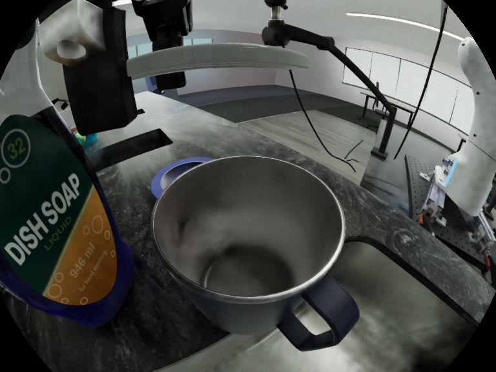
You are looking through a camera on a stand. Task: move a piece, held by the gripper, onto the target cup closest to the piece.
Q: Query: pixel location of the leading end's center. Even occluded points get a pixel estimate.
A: (205, 68)
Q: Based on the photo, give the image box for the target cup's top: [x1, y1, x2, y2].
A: [149, 155, 346, 301]
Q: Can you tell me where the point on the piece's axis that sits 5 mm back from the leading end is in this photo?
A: (204, 59)
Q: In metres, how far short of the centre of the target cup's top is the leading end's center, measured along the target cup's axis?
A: 0.054 m
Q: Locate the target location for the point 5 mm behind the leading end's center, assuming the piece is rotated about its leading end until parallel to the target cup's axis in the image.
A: (204, 59)
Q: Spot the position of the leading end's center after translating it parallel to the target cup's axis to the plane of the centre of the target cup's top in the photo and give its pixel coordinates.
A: (212, 162)
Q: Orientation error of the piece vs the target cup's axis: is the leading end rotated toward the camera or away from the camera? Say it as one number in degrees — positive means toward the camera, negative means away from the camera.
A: 0.0
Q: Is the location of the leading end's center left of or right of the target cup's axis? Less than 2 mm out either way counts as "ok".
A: Left
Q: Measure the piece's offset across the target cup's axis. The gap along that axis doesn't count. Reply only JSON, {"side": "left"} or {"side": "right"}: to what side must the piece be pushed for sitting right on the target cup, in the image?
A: {"side": "right"}
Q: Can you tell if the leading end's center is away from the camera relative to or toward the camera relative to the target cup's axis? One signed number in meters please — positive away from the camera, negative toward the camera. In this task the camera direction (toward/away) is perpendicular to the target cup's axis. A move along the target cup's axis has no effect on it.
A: 0.037
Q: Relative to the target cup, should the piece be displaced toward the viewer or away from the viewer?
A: Toward the viewer
